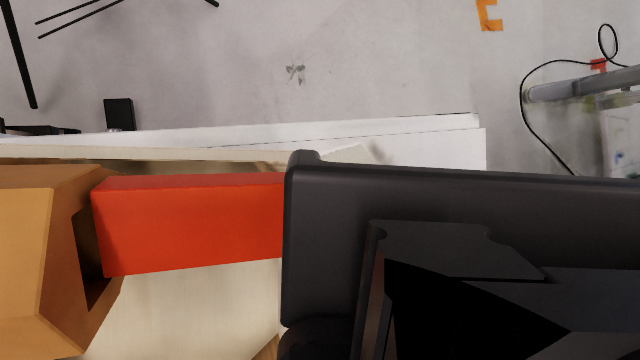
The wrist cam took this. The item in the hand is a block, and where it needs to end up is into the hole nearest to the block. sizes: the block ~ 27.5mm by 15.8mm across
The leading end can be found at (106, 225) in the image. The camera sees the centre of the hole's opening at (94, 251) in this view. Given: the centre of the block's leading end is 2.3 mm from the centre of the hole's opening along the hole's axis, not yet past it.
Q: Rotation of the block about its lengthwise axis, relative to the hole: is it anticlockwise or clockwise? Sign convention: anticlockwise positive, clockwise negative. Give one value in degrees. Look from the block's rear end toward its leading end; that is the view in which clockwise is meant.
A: 2
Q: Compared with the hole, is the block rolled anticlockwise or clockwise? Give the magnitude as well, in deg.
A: 2 deg anticlockwise
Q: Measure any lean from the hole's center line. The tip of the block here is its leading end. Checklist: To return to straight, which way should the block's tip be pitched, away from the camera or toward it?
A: The tip should be pitched 2° away from the camera.
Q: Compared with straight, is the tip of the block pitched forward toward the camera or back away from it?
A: The tip is pitched forward toward the camera.
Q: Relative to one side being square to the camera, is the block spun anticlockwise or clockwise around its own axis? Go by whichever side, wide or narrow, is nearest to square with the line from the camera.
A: Anticlockwise
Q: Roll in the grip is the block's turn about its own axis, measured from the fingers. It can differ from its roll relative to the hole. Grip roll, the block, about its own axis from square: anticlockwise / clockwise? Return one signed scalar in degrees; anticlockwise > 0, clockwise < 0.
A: -3
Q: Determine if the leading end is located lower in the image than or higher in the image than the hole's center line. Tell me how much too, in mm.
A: 7.6 mm higher
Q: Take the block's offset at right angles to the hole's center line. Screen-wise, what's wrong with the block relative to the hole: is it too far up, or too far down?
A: It's too far up on the screen.
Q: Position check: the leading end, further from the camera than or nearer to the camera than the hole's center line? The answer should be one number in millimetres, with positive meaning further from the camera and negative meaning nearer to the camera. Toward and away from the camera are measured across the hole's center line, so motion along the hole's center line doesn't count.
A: 1.3
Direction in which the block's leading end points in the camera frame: [-0.95, 0.03, -0.31]
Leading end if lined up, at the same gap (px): (103, 250)
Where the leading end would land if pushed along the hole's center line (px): (97, 225)
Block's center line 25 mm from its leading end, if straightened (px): (194, 219)
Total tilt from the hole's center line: 2 deg
